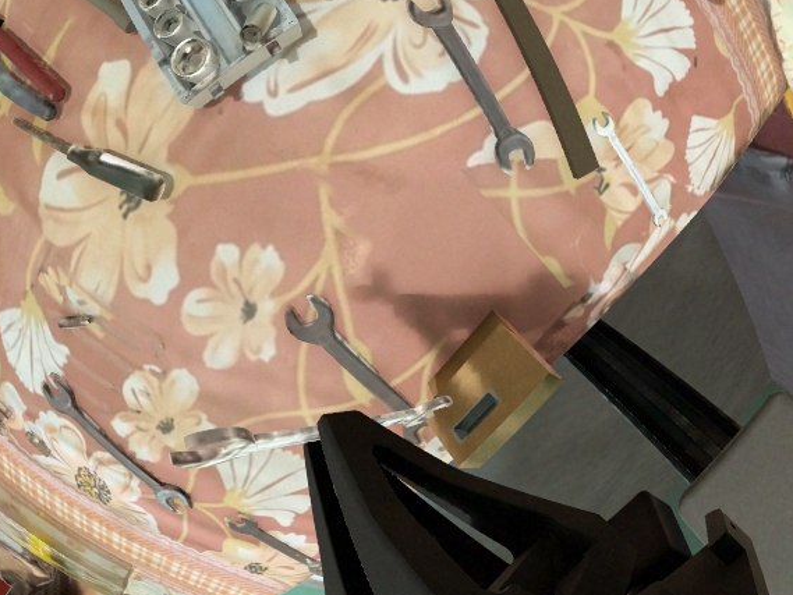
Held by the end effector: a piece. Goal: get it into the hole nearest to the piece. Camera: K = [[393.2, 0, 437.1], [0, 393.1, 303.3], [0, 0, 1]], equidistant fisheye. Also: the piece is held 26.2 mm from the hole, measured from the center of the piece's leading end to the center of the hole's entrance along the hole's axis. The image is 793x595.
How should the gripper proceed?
Tilt the piece's back end 14° up in the image and 6° farther from the camera, pivoting on its leading end. Roll it 16° counterclockwise, as seen from its back end. Then slide it straight in.

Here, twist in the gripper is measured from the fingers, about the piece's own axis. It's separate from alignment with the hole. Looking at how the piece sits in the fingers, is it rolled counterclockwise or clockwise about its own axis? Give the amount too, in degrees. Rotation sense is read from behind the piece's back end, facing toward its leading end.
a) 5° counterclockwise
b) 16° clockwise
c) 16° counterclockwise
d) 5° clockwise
b
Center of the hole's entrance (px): (475,416)
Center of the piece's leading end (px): (440,408)
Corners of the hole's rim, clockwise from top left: (488,391), (498,402), (461,440), (452,429)
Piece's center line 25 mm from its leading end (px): (401,417)
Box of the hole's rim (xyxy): [452, 391, 498, 440]
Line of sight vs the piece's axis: 33°
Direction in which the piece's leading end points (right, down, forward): [0.53, 0.10, 0.84]
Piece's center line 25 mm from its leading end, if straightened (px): (398,398)
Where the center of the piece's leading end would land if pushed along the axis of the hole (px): (474,416)
